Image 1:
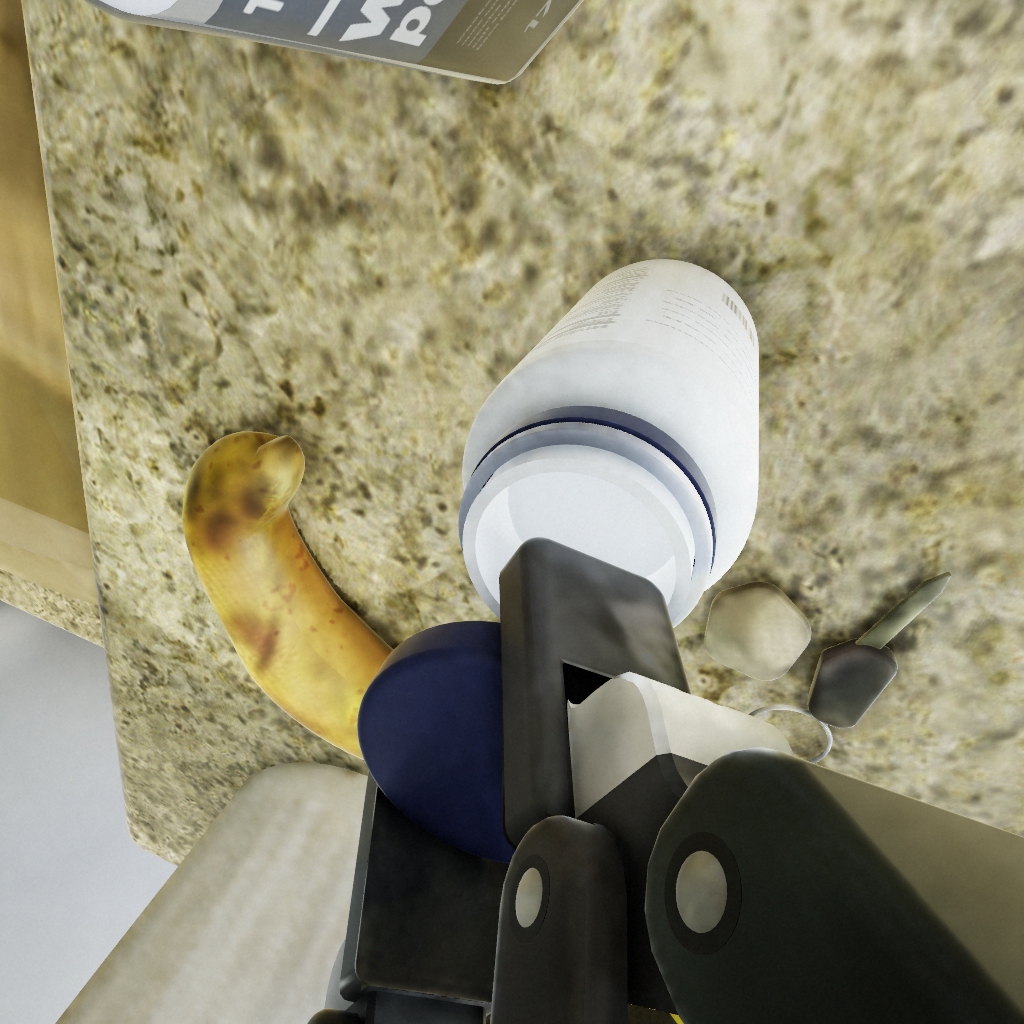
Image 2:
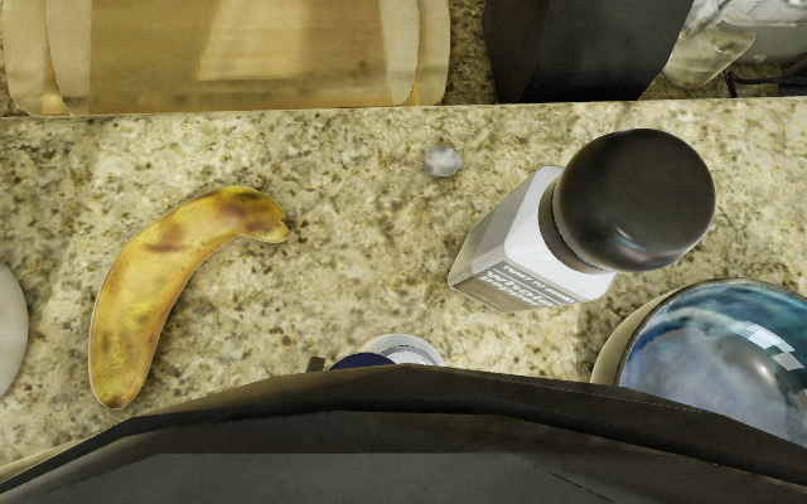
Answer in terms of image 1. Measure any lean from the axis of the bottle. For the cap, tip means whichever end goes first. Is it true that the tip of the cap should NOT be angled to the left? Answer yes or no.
yes
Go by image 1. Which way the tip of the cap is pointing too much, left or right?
It points too much to the left.
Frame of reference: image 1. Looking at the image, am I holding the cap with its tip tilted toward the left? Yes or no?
Yes
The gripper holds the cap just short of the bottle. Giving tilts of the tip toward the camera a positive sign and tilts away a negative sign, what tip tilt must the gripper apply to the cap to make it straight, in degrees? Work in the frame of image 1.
+2°
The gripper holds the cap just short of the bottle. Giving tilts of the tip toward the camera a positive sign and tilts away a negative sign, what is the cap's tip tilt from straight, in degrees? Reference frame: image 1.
-2°
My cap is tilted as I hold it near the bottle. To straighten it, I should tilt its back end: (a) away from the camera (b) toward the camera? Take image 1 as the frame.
a
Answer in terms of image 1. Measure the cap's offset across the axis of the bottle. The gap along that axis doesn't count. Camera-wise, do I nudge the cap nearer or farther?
nearer
